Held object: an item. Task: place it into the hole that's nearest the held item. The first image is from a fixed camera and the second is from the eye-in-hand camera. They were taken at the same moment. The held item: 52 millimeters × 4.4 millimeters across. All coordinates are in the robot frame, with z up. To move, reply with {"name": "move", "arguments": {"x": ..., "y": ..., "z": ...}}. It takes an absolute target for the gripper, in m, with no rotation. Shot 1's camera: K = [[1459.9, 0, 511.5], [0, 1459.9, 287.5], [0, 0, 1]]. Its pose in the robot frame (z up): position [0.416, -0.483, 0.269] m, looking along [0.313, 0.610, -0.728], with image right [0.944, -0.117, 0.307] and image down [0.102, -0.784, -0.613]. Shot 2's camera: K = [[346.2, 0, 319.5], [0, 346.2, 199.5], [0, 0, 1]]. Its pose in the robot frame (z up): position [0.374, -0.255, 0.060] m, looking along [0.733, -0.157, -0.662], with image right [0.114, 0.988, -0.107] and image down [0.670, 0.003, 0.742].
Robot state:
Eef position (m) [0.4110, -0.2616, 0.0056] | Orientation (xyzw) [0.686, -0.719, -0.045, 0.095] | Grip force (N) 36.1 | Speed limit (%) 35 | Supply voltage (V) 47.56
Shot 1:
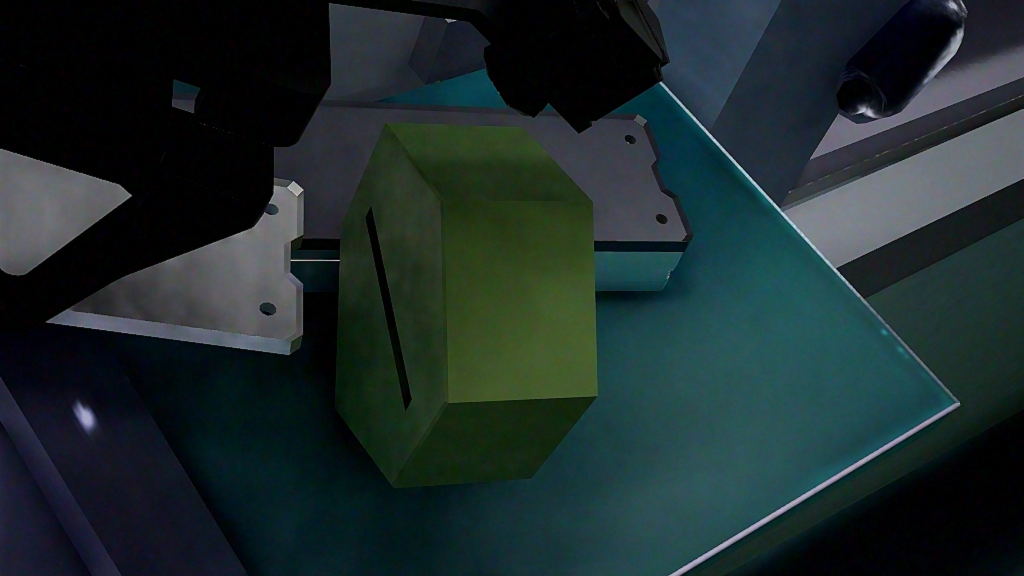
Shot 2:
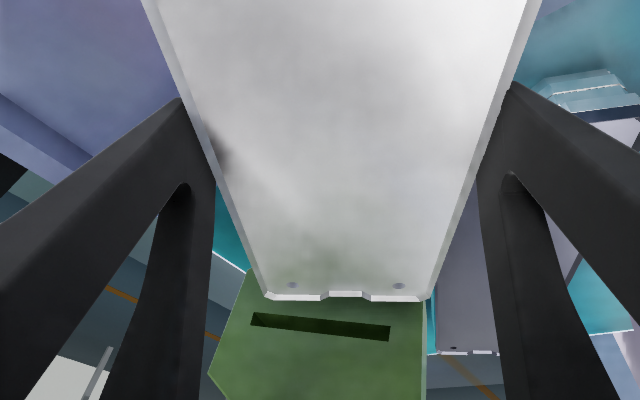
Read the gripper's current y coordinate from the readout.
-0.2616 m
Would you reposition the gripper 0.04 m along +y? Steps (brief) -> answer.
Now at [0.4110, -0.2616, 0.0056]
Move by [0.0000, 0.0400, 0.0000]
x: 0.4110 + 0.0000 = 0.4110
y: -0.2616 + 0.0400 = -0.2216
z: 0.0056 + 0.0000 = 0.0056
=> {"name": "move", "arguments": {"x": 0.4110, "y": -0.2216, "z": 0.0056}}
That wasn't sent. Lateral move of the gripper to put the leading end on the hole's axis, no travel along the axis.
{"name": "move", "arguments": {"x": 0.4130, "y": -0.2757, "z": 0.0085}}
